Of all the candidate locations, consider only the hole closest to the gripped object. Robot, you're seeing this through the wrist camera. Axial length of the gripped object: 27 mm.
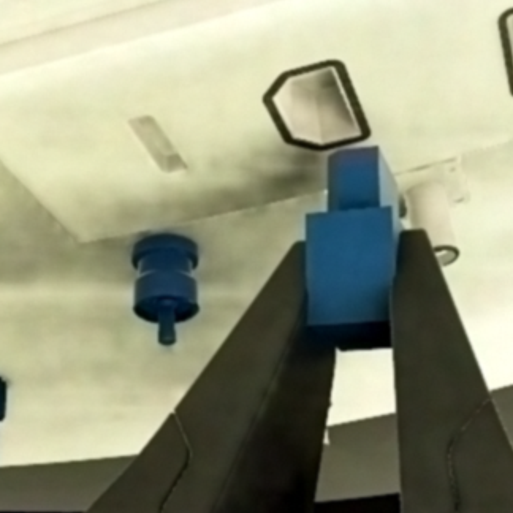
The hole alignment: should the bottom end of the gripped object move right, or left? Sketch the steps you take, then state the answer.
Leading end at [362, 168], hole at [316, 110]
Gap along the axis ≈ 12.3 mm
Pushed straight in, it lands at [351, 106]
Its miss has a component of 35.5 px right
Scale that way ≈ 6.19 px/mm
Offset = 35.5 / 6.19 = 5.7 mm
Final answer: Left

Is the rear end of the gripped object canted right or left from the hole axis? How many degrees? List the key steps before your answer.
Leading end at [362, 168]
20 mm back along its center line: [365, 294]
If it were straight, that would be at [382, 282]
The difference has a component of 18.3 px left
At about 7.02 px/mm, that's 18.3 / 7.02 = 2.6 mm
Its rear end leans asin(2.6 / 20) = 7° that way, so its leading end points right
Final answer: Left, 7°

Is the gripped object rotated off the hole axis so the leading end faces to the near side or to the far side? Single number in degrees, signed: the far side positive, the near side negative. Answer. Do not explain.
-12
